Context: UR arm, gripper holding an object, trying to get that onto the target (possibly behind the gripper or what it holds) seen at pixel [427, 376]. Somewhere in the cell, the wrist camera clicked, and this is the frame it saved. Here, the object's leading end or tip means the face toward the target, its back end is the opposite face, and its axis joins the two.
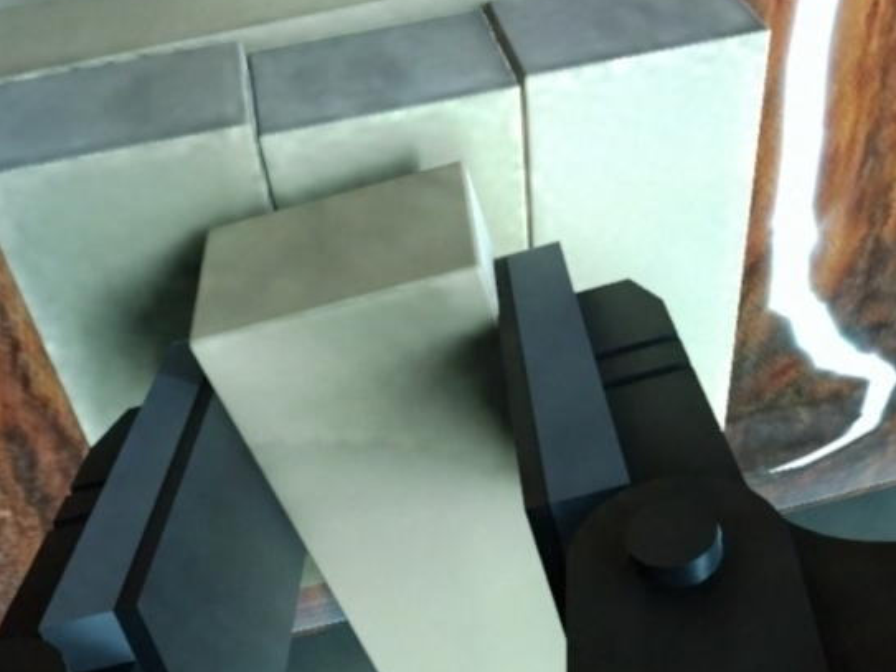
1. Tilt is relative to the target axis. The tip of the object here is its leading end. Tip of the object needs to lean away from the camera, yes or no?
No

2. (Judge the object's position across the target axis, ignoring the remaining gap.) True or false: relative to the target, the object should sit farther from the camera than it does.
False

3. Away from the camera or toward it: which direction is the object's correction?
Toward the camera.

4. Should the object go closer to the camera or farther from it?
Closer

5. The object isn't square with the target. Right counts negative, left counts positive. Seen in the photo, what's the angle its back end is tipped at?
7°

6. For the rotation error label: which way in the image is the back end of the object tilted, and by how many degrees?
Left, 7°

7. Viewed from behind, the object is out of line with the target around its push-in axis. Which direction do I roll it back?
Clockwise

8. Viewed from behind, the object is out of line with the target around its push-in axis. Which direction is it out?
Counterclockwise
